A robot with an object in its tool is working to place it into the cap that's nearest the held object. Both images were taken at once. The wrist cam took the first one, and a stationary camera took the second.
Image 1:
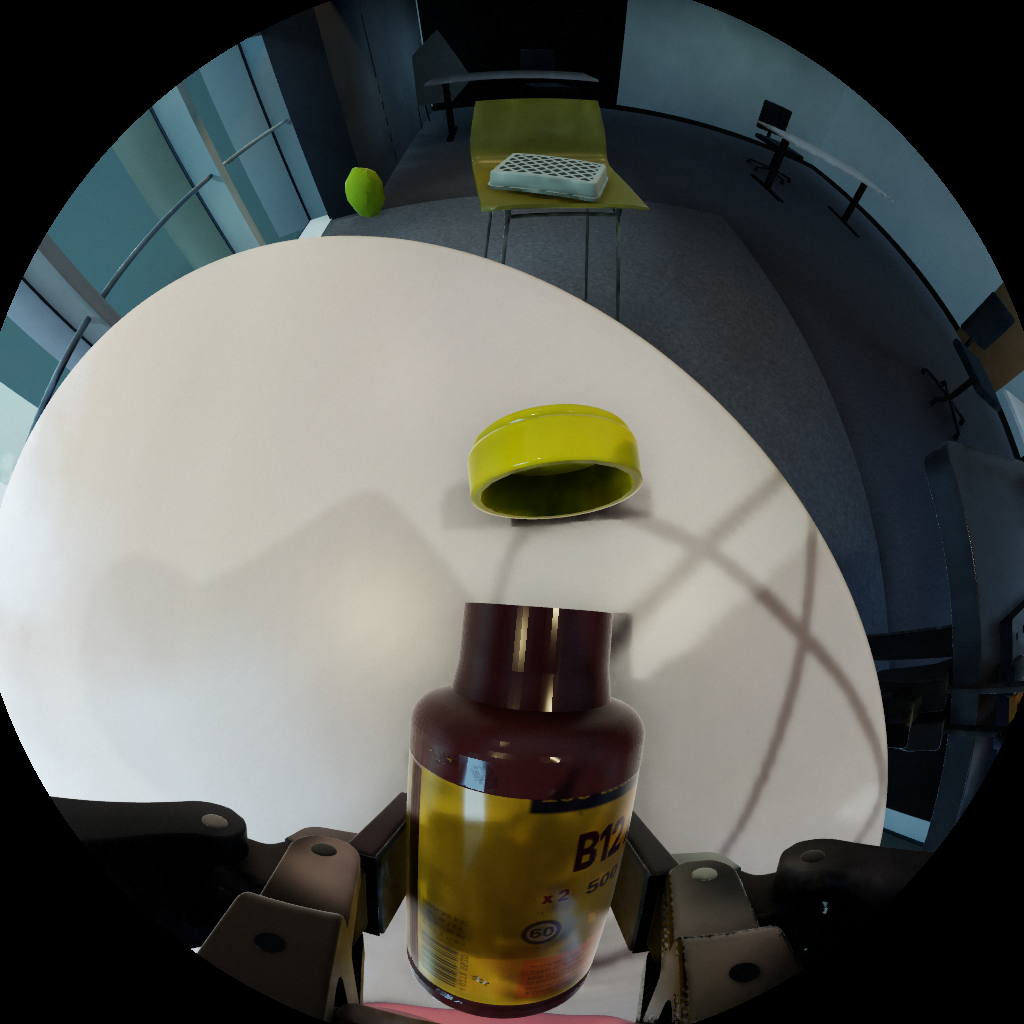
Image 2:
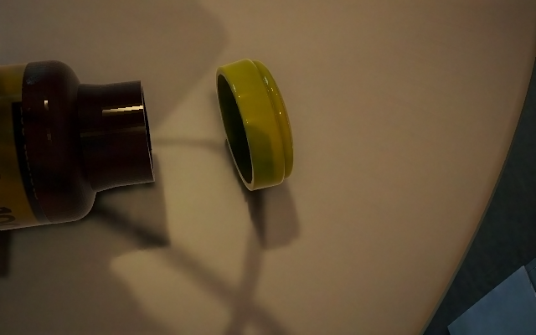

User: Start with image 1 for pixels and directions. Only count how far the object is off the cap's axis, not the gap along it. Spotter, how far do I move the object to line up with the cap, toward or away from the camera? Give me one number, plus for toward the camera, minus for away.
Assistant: -1.9 mm

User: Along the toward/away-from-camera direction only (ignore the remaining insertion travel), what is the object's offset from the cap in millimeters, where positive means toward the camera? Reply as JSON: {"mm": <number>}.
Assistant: {"mm": 1.9}

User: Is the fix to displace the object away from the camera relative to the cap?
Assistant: Yes

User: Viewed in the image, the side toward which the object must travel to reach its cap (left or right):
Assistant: Right

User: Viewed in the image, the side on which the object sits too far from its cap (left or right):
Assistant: Left

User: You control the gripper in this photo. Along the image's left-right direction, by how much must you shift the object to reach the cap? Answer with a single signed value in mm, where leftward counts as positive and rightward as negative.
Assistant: -6.6 mm

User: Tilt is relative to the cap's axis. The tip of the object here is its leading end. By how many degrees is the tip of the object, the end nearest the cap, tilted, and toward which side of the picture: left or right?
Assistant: 9.1° to the right

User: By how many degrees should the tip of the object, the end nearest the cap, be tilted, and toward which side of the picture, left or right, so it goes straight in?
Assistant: 9.1° to the left
